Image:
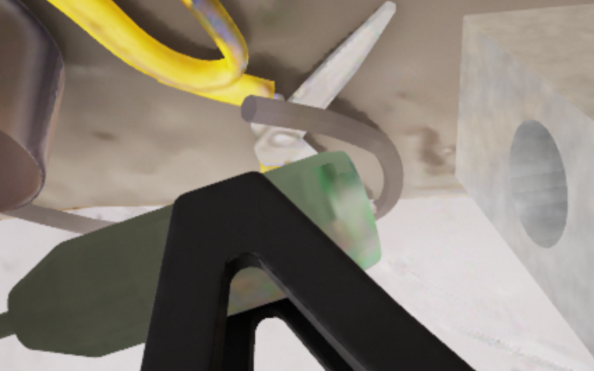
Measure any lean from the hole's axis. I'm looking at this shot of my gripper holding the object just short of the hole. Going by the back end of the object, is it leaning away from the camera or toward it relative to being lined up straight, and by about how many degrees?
Away from the camera, 4°

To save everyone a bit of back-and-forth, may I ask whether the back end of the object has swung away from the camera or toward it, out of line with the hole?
Away

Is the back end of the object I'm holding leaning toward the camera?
No.

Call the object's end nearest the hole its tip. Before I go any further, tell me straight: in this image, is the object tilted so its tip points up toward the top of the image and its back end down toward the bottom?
Yes
